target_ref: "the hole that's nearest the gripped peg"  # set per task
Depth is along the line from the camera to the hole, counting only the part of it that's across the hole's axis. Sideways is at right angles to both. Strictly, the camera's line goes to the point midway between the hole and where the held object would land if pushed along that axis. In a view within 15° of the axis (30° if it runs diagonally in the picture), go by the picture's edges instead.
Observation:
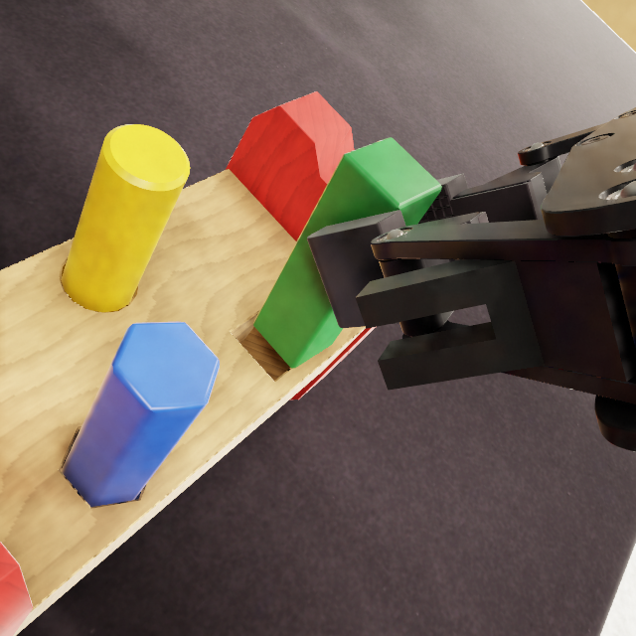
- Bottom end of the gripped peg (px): [292, 335]
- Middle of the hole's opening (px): [273, 340]
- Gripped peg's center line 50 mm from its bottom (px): [385, 184]
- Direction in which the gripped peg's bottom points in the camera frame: [-0.38, 0.58, 0.72]
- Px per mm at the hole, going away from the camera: 3.2
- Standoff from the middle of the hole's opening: 4 mm
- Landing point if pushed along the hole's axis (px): [286, 342]

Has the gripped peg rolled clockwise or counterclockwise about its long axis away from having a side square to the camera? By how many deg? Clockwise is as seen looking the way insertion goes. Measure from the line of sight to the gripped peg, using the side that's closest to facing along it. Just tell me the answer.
Clockwise, 21.3 degrees

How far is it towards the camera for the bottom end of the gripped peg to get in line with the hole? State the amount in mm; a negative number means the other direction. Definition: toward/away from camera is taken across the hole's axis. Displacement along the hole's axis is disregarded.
2

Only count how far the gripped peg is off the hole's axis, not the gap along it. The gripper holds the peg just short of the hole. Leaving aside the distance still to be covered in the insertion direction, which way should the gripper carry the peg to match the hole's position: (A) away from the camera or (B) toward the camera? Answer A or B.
B

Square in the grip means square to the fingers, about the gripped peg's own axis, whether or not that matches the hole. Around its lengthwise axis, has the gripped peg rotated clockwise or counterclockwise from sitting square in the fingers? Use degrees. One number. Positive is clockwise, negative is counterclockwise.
2.7

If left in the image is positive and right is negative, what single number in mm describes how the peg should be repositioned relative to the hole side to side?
+3 mm

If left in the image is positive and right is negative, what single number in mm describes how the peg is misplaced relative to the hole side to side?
-3 mm

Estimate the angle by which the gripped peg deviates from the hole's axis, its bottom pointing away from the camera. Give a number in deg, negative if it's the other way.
-0.6

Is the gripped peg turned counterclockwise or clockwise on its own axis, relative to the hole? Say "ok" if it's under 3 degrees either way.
Clockwise

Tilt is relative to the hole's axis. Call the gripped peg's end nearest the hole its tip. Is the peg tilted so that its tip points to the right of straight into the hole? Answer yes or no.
yes

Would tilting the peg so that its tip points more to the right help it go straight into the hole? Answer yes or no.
no
